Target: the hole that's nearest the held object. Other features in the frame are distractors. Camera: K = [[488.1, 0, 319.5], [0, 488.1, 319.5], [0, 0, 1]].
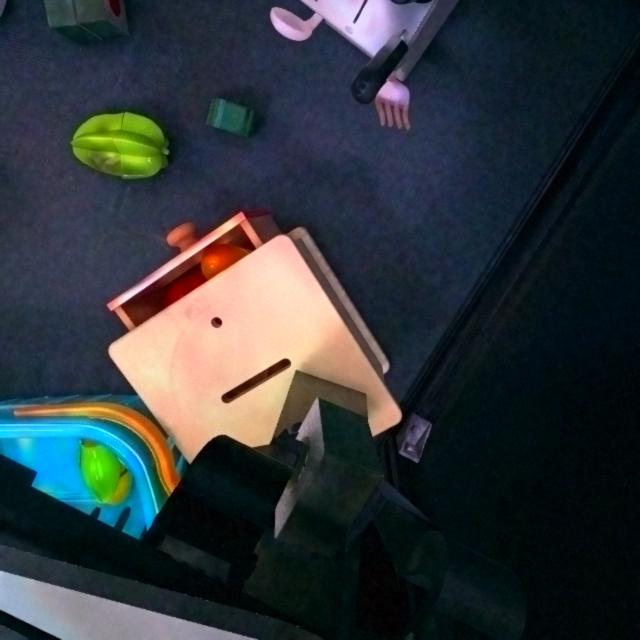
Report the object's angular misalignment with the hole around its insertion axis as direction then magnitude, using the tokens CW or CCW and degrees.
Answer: CCW 9
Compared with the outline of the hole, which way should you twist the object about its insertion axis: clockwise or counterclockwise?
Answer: Twist it clockwise.
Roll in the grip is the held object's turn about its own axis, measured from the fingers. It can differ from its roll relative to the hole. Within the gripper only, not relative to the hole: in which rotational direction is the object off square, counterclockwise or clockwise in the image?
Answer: Counterclockwise
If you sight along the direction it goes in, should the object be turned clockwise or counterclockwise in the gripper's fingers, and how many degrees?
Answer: Clockwise, 10 degrees
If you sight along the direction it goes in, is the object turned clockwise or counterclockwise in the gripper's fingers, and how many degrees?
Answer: Counterclockwise, 10 degrees
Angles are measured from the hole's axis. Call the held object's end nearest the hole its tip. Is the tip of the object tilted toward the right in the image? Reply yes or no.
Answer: no
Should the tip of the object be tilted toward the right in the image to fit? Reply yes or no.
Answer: yes
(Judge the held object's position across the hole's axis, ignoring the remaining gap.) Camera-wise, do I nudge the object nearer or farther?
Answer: farther
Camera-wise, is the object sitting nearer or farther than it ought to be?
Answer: nearer
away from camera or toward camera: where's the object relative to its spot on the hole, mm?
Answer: toward camera, 2.2 mm
